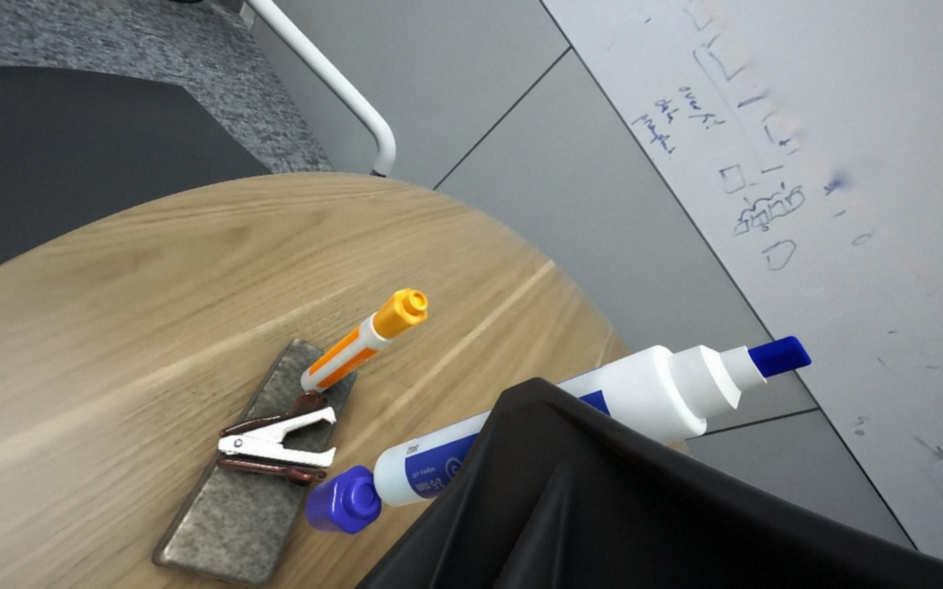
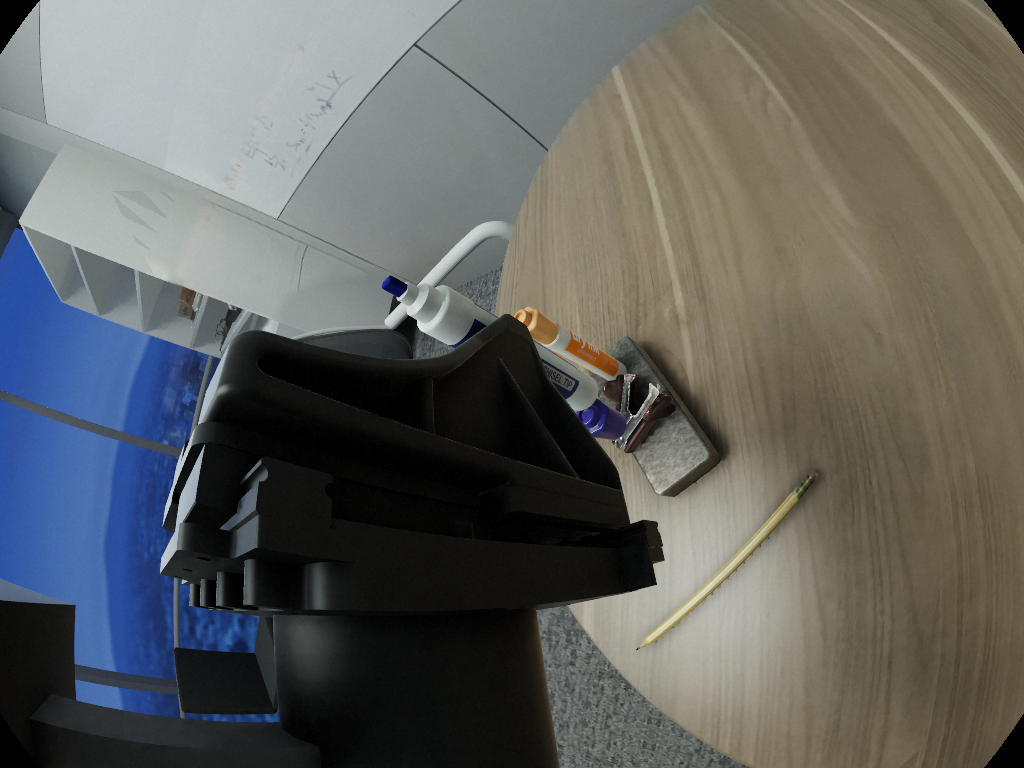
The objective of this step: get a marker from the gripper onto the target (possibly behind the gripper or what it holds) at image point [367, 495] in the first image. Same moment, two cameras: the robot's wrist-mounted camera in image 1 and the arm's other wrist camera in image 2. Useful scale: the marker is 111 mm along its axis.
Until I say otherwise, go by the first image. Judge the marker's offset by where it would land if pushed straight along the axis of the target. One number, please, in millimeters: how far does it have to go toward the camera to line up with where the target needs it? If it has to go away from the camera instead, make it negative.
+9 mm
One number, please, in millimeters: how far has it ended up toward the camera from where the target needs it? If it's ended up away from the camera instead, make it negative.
-9 mm
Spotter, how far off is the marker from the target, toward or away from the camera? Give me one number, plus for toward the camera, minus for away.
-9 mm
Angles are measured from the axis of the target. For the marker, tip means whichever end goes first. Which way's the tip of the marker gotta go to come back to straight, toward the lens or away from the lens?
Away
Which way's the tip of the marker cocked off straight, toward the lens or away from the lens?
Toward
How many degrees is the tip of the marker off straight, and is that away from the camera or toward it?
4°, toward the camera
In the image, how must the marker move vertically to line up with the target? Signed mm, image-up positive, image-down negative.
-3 mm
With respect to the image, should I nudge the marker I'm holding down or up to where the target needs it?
down
